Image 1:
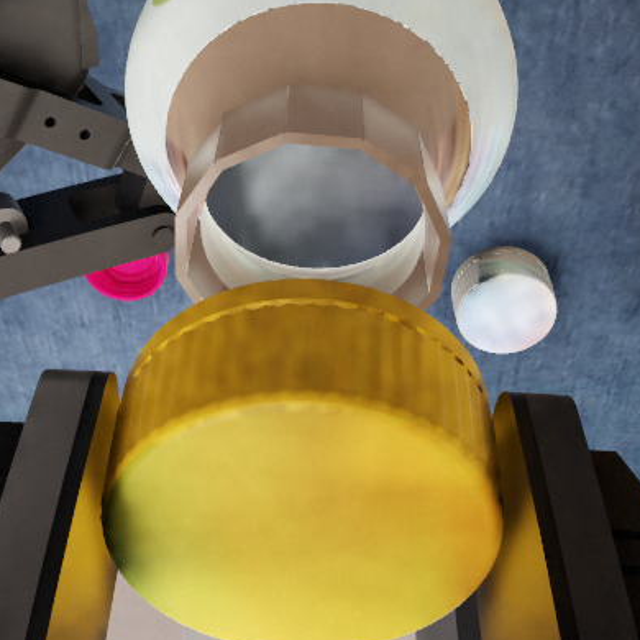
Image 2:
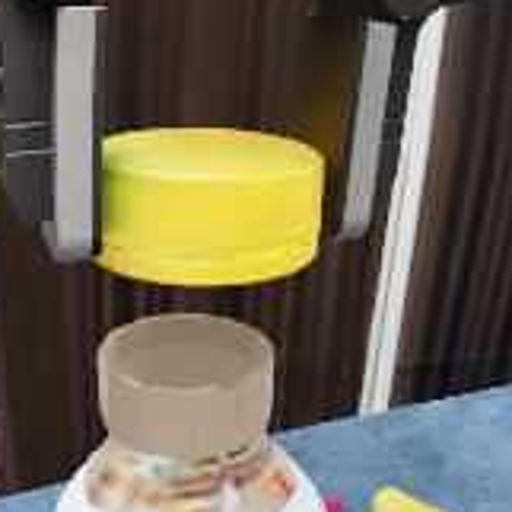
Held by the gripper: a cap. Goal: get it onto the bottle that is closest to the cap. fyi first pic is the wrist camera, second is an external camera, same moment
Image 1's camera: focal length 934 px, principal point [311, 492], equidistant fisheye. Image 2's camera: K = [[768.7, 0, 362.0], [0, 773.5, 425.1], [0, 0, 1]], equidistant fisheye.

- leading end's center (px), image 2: [201, 244]
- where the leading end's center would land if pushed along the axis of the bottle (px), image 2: [197, 364]
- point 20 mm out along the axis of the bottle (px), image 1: [309, 364]
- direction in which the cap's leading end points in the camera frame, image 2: [-0.11, 0.85, 0.51]
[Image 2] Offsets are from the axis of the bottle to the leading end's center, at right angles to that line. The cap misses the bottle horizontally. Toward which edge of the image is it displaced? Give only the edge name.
right
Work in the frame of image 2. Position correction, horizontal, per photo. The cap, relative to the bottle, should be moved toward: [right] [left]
Left
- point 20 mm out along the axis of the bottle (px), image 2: [188, 247]
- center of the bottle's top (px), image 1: [311, 256]
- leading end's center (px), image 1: [305, 426]
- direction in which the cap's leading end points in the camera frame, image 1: [0.01, -0.75, 0.66]
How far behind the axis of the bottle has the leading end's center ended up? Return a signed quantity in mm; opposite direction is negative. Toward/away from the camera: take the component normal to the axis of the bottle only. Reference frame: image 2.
-6.1
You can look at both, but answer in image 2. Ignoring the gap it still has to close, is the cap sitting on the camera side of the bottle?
Yes
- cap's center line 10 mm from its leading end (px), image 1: [303, 496]
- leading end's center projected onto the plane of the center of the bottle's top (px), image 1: [308, 298]
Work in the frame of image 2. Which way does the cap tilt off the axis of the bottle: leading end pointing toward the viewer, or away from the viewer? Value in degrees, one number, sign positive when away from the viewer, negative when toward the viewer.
0
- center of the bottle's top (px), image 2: [186, 349]
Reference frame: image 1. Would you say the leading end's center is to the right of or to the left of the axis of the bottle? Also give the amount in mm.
0.3 mm left
